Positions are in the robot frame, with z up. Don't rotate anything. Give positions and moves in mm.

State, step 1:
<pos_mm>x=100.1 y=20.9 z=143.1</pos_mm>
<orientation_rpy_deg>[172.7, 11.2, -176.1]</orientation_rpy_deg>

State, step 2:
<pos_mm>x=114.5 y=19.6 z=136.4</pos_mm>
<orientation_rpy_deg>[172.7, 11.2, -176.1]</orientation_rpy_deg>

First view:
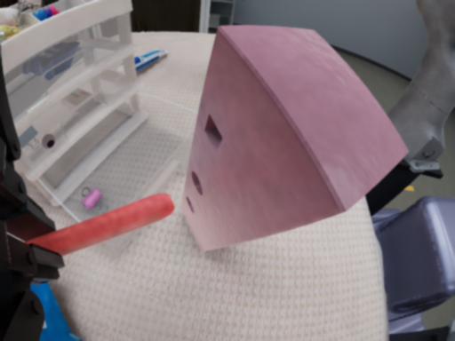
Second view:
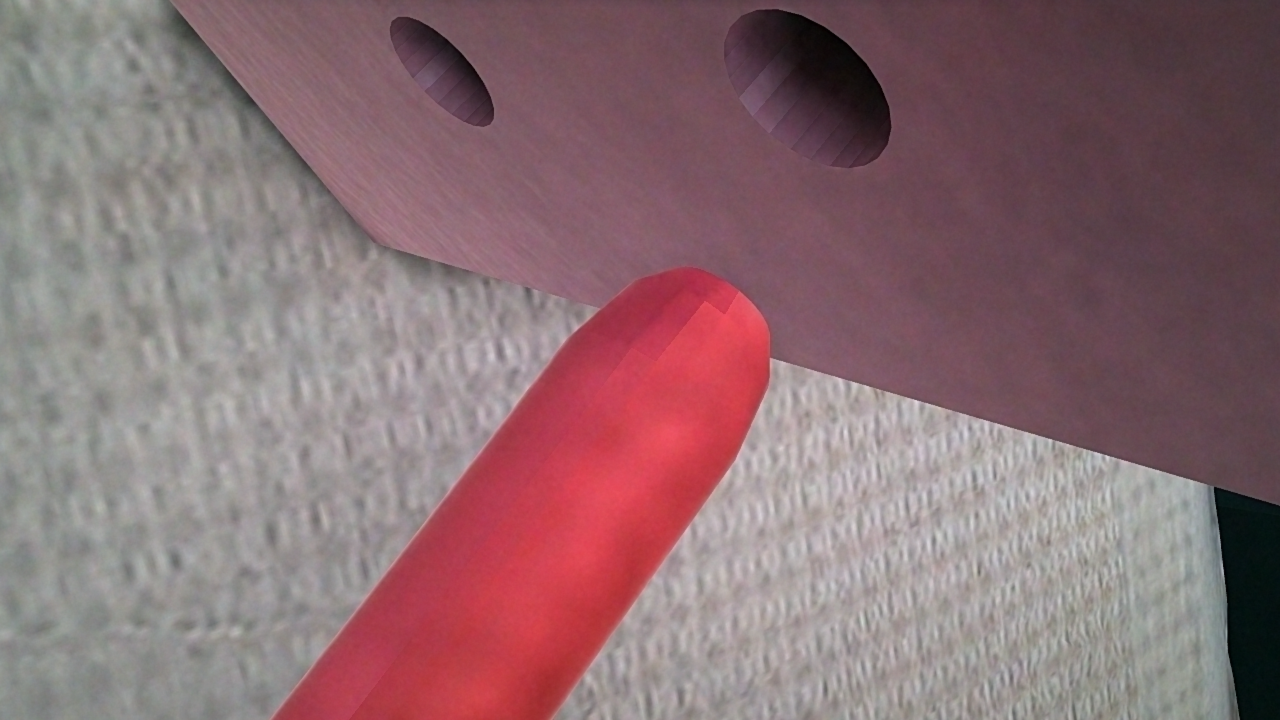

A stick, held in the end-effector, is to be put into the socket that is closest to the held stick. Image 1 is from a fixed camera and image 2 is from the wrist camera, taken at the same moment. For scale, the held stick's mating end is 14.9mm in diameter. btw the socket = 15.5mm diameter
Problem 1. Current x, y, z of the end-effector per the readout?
x=114.5 y=19.6 z=136.4
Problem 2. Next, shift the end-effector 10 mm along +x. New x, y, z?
x=124.5 y=19.6 z=136.4
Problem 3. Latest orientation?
[172.7, 11.2, -176.1]
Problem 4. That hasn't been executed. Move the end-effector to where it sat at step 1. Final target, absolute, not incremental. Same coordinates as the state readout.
x=100.1 y=20.9 z=143.1
